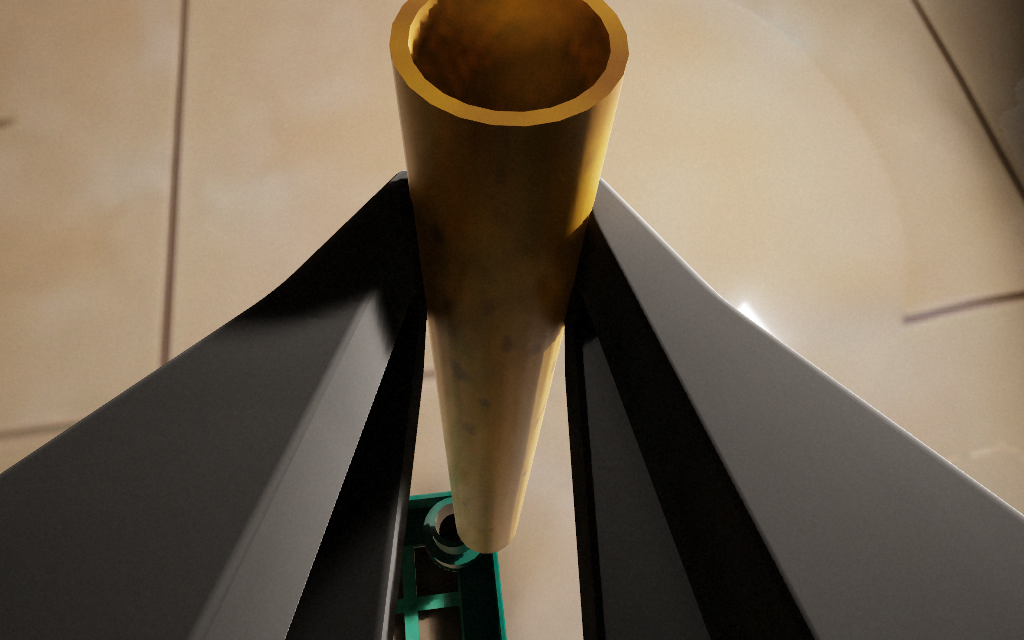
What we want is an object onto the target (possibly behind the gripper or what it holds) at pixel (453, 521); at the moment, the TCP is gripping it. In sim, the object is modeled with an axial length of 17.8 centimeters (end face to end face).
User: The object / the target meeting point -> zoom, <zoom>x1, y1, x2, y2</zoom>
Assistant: <zoom>410, 440, 610, 640</zoom>
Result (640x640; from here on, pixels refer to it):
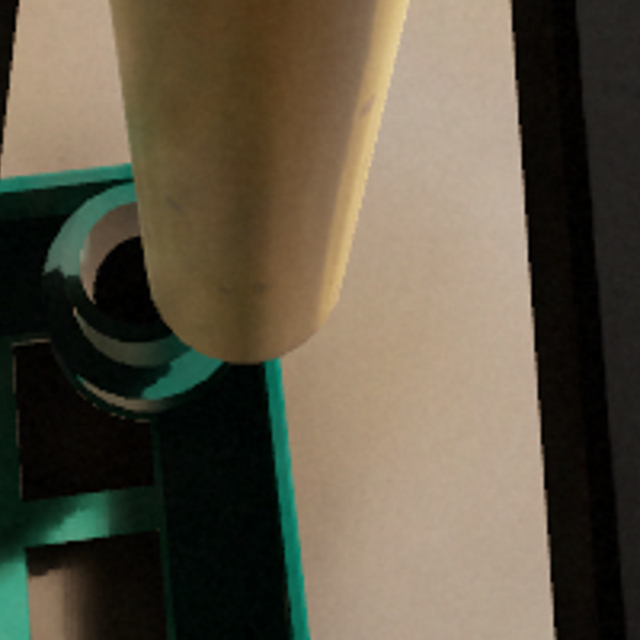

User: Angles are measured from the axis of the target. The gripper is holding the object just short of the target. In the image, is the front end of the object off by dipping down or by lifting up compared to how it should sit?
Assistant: down

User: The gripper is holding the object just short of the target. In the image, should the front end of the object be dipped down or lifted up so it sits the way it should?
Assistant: up

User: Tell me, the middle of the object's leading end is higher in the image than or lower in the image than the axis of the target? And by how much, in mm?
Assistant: Lower, 0.4 mm

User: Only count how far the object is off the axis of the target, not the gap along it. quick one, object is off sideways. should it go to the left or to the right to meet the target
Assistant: to the left

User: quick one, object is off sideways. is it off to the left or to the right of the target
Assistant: to the right
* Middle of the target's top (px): (139,262)
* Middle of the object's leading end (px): (245,260)
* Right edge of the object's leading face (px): (344,261)
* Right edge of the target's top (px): (217,262)
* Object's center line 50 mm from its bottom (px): (252,119)

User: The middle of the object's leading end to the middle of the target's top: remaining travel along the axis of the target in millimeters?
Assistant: Unclear from nearly end-on: probably 0 to 14 mm. A look from the side would settle it.
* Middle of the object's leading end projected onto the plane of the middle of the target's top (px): (245,266)
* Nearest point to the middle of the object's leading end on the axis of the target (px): (137,256)
